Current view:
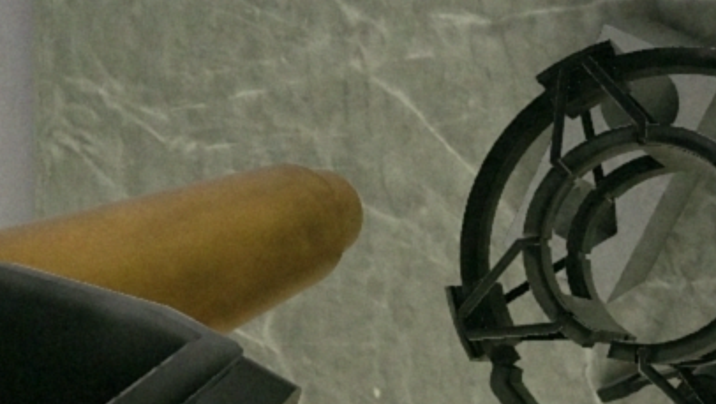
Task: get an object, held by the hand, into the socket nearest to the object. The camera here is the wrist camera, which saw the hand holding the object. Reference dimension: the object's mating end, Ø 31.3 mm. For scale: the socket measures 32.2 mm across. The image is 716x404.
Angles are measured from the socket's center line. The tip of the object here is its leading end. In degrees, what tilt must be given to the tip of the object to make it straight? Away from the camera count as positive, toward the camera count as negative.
-10°
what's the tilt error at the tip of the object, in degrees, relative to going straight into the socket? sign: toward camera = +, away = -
-10°
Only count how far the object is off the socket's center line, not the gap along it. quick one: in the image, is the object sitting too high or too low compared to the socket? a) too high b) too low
b
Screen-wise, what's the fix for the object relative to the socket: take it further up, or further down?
Take it further up on the screen.
